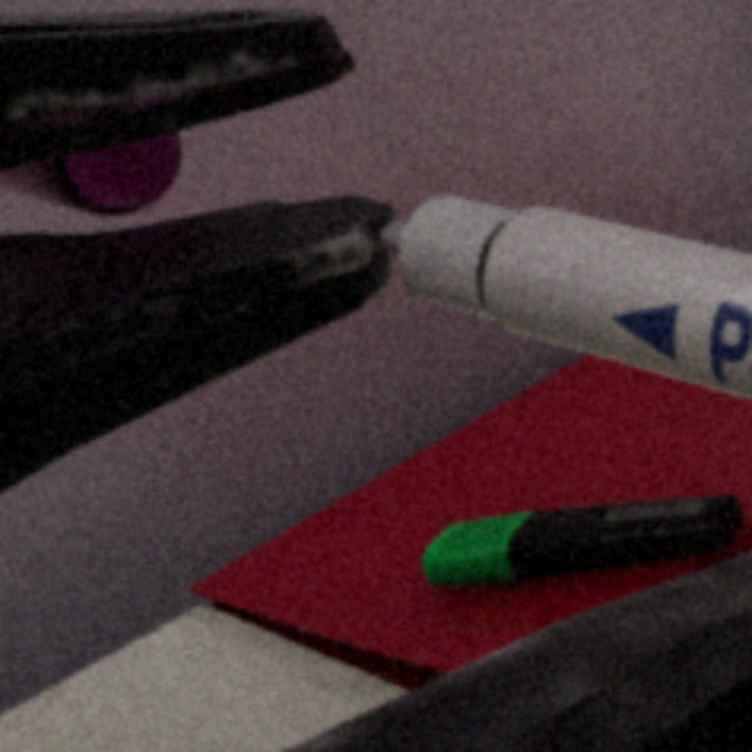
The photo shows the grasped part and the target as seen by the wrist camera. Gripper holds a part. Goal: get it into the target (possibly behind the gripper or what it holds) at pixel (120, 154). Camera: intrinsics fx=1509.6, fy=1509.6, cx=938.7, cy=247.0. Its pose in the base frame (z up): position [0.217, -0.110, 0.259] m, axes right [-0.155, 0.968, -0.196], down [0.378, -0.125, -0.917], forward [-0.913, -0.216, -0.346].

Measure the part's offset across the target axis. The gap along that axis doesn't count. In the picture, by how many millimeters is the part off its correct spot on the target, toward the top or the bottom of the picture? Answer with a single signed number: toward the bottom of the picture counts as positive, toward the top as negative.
+2.0 mm

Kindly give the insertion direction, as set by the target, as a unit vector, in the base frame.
[-0.50, -0.86, 0.04]

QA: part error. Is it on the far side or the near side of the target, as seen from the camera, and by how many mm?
Far side, 7.7 mm

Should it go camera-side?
Yes.

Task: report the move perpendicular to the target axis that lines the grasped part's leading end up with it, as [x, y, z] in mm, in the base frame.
[4.8, -2.5, 5.8]

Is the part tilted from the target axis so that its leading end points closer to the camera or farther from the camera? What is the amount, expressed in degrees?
13° closer

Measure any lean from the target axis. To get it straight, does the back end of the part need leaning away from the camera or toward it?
Toward the camera

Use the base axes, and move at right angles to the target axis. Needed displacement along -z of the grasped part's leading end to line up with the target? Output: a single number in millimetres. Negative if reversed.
-5.8

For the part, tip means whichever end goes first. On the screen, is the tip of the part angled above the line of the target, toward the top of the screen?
Yes

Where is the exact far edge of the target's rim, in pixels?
[173, 165]

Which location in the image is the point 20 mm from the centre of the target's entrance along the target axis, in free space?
[232, 175]

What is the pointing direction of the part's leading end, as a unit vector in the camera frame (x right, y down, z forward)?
[-0.88, -0.19, 0.44]

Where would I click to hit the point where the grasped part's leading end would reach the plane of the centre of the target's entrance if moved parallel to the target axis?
[205, 195]
